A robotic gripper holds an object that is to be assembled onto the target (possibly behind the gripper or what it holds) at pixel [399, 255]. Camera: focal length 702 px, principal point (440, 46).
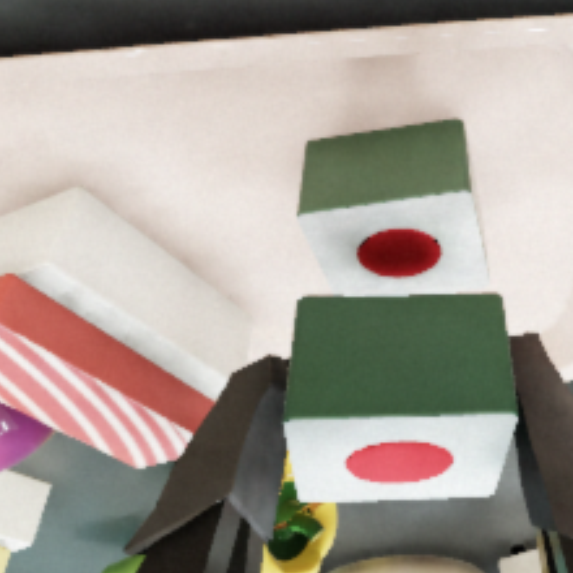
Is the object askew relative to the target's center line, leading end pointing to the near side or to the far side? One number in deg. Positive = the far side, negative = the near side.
0
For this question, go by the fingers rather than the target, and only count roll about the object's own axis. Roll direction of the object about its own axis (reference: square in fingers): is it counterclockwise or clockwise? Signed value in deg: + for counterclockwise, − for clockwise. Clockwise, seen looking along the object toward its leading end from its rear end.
-7
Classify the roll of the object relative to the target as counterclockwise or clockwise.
clockwise
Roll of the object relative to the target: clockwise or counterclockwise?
clockwise
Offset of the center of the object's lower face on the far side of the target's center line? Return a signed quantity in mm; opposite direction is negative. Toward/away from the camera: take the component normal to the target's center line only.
-3
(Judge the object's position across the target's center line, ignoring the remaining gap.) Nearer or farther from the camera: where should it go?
farther
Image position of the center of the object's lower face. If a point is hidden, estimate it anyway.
(398, 342)
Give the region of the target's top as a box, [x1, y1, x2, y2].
[292, 190, 492, 309]
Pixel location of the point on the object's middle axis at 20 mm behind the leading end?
(399, 455)
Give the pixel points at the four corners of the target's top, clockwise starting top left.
(292, 216), (472, 190), (492, 288), (338, 309)
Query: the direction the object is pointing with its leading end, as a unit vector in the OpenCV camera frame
[-0.05, -0.65, 0.76]
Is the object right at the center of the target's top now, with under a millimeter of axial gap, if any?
no
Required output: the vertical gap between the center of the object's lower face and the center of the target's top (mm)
21 mm
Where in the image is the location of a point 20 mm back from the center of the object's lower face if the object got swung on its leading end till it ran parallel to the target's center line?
(400, 455)
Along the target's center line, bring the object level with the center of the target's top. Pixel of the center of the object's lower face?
(397, 247)
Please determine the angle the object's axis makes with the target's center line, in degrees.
0°
